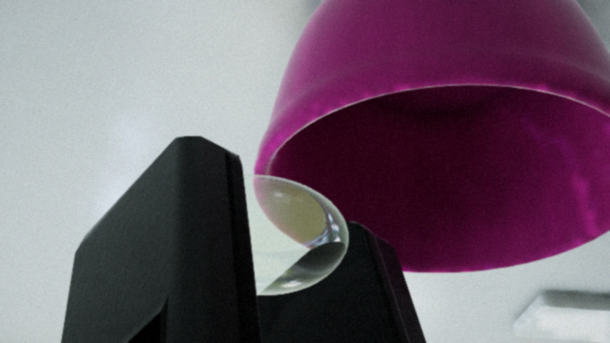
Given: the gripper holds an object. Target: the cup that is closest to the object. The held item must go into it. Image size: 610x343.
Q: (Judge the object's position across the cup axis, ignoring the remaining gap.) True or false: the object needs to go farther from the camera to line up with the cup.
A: True

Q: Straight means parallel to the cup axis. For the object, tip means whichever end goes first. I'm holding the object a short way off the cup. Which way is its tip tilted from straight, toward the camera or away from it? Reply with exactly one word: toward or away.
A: away

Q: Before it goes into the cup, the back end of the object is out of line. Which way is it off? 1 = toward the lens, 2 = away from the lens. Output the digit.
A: 1

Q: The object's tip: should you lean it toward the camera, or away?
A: toward

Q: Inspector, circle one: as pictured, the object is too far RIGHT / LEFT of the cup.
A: Left

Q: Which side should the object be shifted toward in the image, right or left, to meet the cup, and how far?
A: Right, 23.5 mm

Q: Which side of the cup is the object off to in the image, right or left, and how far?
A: Left, 23.5 mm
